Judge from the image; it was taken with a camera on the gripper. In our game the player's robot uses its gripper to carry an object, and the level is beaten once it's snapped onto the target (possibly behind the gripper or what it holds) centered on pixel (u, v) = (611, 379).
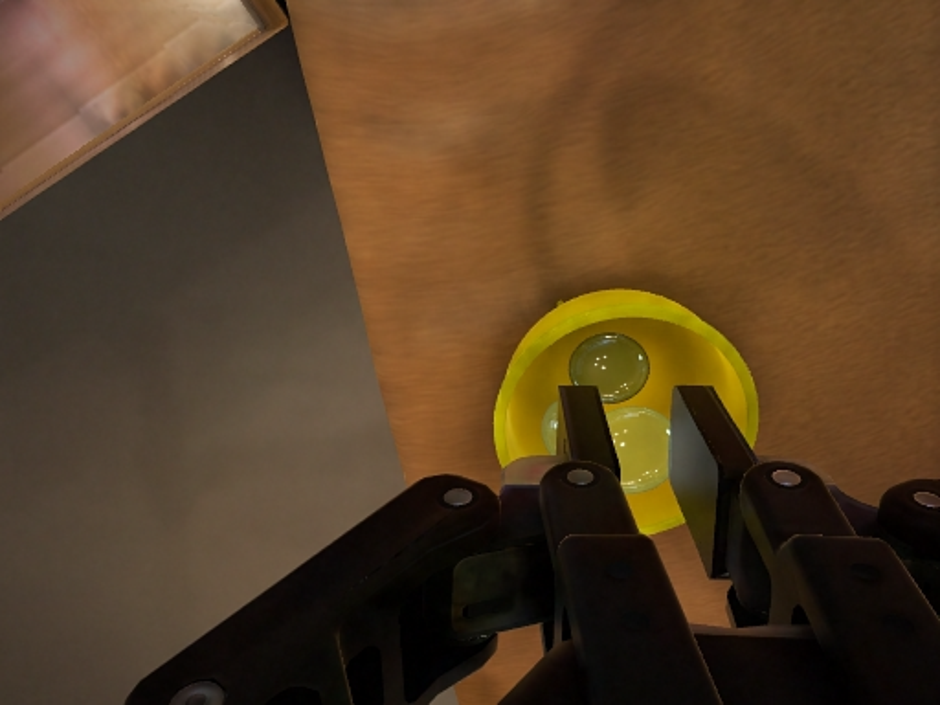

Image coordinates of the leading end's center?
[628, 443]

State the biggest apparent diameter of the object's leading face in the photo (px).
97 px

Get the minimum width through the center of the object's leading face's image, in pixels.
79 px

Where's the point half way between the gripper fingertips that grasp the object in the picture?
[632, 428]

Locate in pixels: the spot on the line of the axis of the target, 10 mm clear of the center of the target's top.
[617, 397]

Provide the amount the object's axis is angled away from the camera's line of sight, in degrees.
33.4°

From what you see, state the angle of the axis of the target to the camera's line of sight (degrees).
26.5°

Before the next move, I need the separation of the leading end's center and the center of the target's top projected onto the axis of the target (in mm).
35.3 mm

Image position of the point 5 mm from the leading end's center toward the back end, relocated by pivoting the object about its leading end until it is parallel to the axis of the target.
[632, 456]

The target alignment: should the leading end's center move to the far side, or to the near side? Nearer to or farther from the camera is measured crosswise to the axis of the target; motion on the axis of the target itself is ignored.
Far side
